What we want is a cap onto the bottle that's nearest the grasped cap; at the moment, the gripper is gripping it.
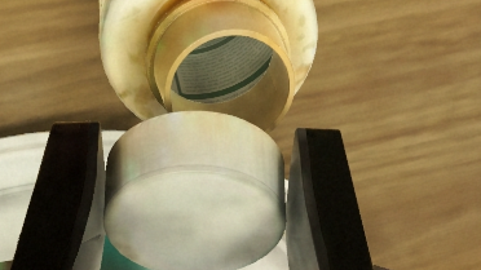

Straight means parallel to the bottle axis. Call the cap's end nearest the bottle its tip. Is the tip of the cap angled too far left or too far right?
Too far right
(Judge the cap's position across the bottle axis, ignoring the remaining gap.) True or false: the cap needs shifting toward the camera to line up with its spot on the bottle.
True
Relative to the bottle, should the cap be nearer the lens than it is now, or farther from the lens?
Nearer
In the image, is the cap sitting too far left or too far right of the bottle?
Left
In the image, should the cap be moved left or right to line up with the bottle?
Right
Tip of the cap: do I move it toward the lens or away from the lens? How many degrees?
Away from the lens, 15°
